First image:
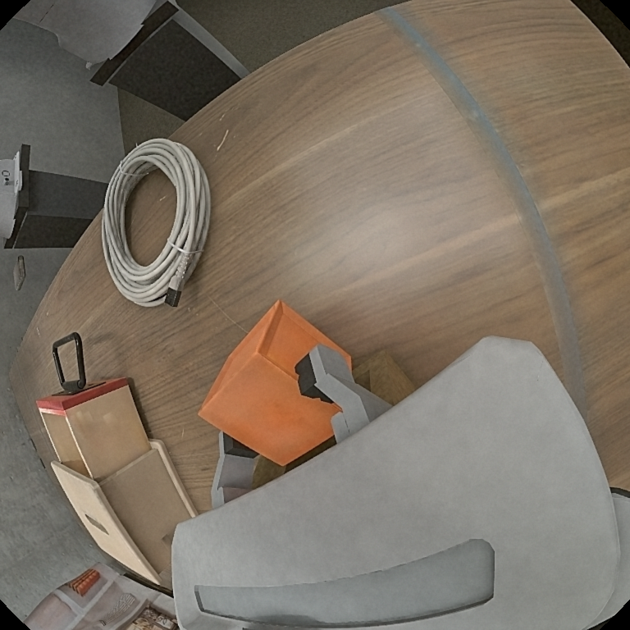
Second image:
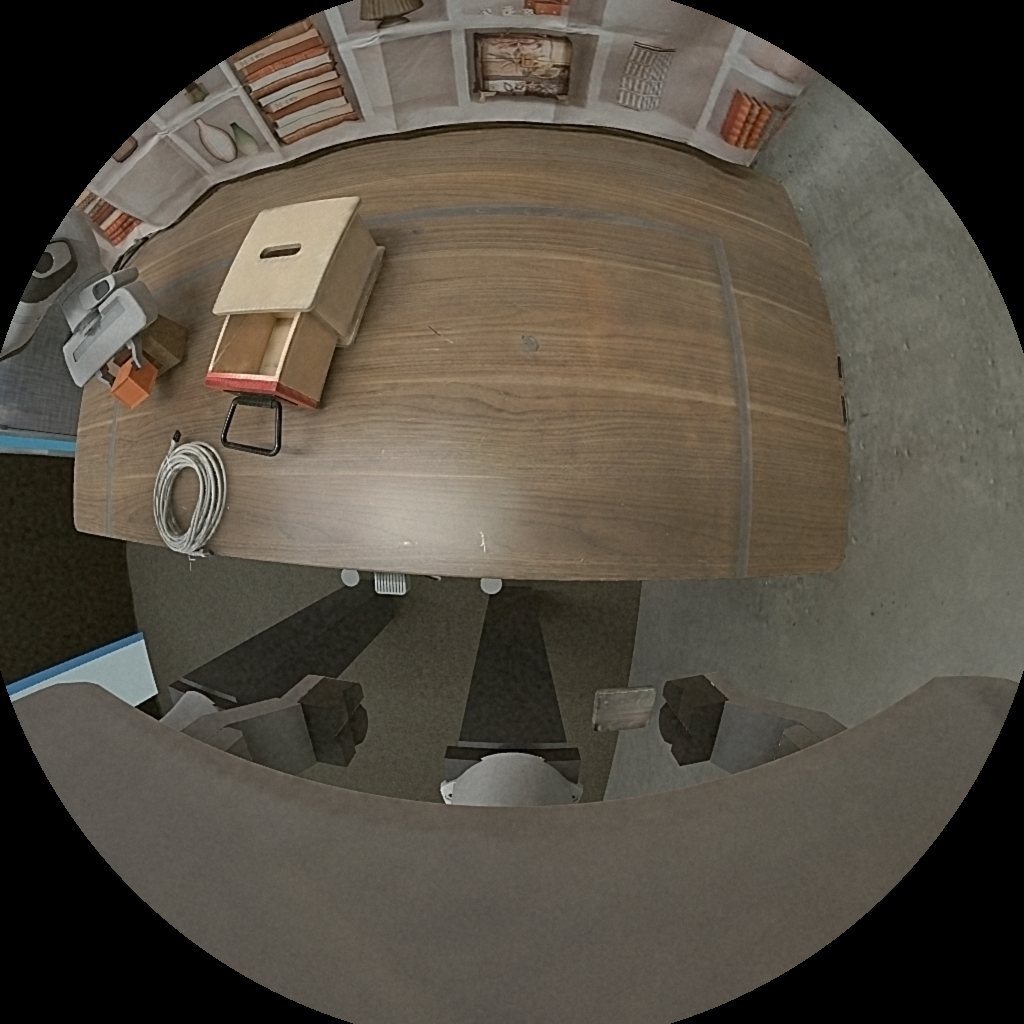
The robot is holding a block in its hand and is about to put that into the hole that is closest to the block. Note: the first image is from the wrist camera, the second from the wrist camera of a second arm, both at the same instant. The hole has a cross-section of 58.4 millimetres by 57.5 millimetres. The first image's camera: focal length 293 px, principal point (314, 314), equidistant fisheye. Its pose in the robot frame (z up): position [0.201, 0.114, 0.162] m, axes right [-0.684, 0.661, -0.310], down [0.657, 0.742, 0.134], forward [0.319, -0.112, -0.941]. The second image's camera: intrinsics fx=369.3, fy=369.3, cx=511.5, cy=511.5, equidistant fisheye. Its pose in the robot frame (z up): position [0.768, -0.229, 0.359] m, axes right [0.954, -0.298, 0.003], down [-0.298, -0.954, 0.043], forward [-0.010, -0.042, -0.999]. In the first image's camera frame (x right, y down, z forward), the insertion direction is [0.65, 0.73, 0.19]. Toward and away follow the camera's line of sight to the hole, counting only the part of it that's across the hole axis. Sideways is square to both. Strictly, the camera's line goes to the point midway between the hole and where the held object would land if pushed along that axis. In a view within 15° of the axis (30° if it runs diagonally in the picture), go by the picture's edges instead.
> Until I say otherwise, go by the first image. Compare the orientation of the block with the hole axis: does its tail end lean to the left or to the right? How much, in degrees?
Left, 9°

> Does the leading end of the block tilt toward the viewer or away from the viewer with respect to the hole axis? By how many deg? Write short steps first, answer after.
If it were straight, the block would be seen about 65° from end-on
It's seen about 64° from end-on
Its tail end leans 65 - 64 = 1° toward the viewer, so its leading end points away from the viewer
=> Away, 1°

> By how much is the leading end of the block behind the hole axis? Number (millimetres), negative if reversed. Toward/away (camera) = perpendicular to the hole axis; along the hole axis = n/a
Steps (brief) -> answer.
The first image: leading end at (318, 411), hole at (329, 421)
The second image: leading end at (138, 369), hole at (142, 364)
Let g be the gap along the axis, d the offset away from the first image's camera, and s the offset to the right in the first image
s ≈ 0.1 mm
In the first image it looks 8.2 mm out along the axis: 0.88 g + 0.47 d = 8.2
In the second image it looks -2.4 mm across the axis (right is positive): 0.99 d + 0.14 s = -2.4
Solving: g = 10.6 mm, d = -2.4 mm
=> -2.4
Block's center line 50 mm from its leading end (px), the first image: (244, 359)
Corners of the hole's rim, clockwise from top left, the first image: (300, 411), (369, 369), (372, 434), (283, 475)
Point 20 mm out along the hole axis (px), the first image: (306, 399)
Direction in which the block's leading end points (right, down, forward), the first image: [0.75, 0.62, 0.24]
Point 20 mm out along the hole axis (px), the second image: (138, 374)
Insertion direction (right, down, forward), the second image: [-0.19, -0.95, 0.25]
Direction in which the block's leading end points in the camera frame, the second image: [-0.31, -0.89, 0.34]
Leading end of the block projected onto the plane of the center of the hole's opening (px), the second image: (140, 363)
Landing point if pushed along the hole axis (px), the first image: (331, 422)

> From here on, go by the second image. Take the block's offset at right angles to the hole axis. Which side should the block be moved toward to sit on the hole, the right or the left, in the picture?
right

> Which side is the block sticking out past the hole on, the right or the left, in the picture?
left
